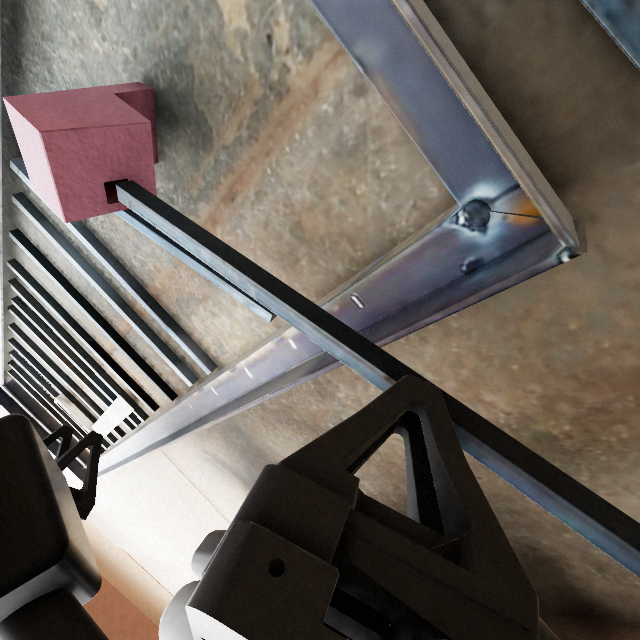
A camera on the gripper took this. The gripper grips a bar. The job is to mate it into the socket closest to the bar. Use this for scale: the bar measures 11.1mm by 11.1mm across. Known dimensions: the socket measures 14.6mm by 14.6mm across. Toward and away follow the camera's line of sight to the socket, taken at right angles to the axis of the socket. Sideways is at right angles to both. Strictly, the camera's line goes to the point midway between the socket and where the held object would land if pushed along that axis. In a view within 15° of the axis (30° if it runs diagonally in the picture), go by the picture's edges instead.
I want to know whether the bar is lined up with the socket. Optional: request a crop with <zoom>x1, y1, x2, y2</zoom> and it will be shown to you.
<zoom>70, 120, 170, 220</zoom>
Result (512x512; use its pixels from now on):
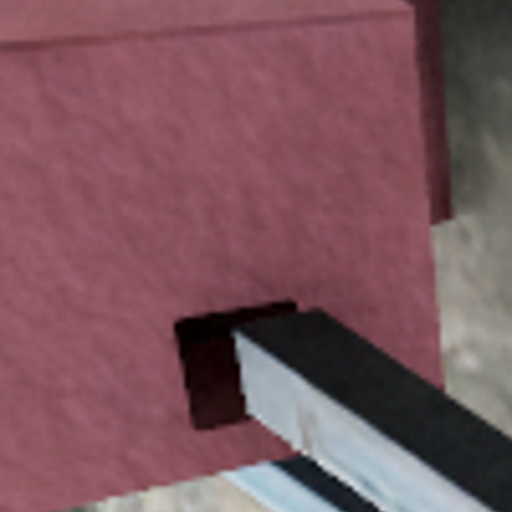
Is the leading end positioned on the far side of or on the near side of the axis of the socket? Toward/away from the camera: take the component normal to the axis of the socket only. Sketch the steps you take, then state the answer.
Leading end at (283,359), socket at (245,365)
Gap along the axis ≈ 7.1 mm
Pushed straight in, it lands at (251,331)
Its miss has a component of 20.6 px to the near side
Scale that way ≈ 7.93 px/mm
Offset = 20.6 / 7.93 = 2.6 mm
So: Near side
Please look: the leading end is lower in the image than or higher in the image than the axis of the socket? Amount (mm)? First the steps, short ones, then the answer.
Leading end at (283,359), socket at (245,365)
Gap along the axis ≈ 7.1 mm
Pushed straight in, it lands at (251,331)
Its miss has a component of 30.1 px toward the top of the picture
Scale that way ≈ 8.38 px/mm
Offset = 30.1 / 8.38 = 3.6 mm
So: Higher, 3.6 mm
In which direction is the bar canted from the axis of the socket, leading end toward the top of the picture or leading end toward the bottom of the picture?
Down
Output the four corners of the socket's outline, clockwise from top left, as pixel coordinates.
(172,319), (297,297), (312,407), (193,433)
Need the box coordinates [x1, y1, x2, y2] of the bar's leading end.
[229, 304, 333, 414]
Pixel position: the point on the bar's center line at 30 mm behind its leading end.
(439,469)
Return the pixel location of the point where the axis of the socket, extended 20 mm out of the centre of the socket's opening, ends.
(334,447)
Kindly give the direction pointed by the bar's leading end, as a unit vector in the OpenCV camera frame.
[-0.77, -0.53, 0.35]
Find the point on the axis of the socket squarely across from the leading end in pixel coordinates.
(276,394)
